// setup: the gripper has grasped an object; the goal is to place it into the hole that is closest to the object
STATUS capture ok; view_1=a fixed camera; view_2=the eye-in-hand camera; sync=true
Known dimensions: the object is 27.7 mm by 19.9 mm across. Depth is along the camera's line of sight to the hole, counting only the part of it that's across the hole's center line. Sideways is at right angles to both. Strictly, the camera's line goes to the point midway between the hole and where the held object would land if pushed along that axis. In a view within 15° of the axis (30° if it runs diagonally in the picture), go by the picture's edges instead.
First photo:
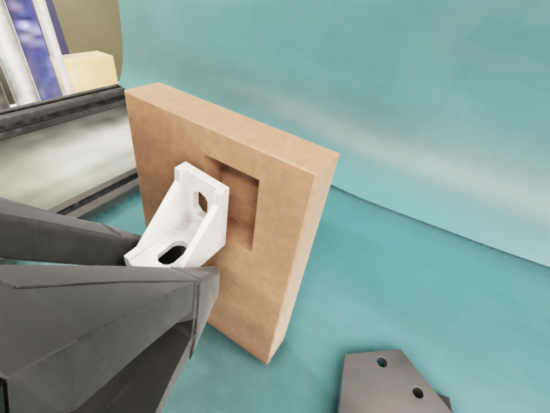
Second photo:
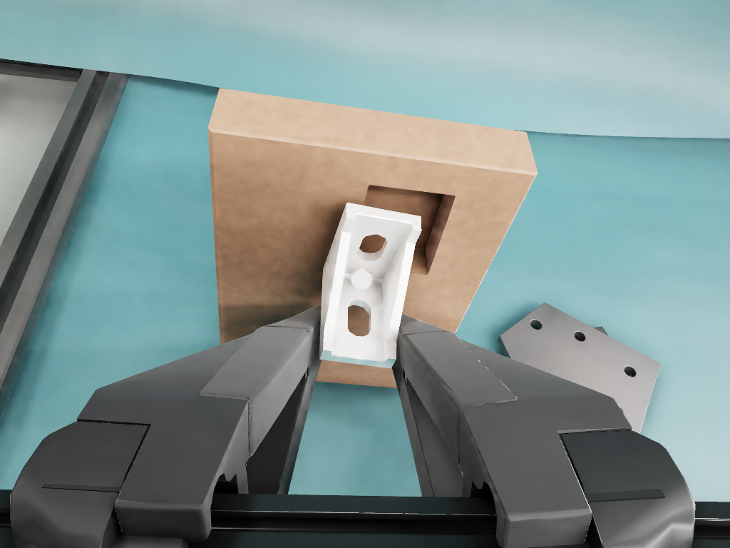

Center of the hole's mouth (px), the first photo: (228,205)
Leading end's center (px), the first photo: (205,204)
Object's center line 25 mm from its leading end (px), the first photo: (147,248)
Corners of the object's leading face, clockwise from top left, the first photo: (183,160), (231,187), (225,244), (185,218)
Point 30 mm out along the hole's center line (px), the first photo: (159,256)
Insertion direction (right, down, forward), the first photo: [0.52, -0.47, 0.71]
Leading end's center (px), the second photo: (370,244)
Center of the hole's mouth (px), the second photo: (399,233)
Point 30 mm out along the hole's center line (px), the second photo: (403,328)
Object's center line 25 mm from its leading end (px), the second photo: (369,327)
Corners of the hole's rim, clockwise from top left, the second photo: (365,184), (458,195), (427,274), (348,266)
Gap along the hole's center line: 3 mm
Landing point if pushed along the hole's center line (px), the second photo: (370,235)
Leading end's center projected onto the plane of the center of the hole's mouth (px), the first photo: (211,200)
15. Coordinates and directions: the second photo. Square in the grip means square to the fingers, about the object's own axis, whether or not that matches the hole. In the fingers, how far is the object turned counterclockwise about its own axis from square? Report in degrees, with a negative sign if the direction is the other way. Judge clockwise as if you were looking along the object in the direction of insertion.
-12.8
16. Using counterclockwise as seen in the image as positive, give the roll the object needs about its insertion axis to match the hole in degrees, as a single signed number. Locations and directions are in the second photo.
4.6
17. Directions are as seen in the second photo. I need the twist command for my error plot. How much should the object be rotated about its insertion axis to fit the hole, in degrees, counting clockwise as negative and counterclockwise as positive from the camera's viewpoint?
4.6°
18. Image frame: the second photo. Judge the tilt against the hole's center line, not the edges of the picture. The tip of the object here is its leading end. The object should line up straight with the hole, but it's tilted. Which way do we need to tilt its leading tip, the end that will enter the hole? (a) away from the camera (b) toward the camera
a
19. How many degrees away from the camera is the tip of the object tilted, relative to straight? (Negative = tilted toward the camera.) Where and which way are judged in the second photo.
-3.2°
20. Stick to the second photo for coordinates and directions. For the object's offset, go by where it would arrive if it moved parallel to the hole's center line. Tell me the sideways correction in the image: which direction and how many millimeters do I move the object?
Right, 8 mm
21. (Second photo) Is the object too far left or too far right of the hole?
left
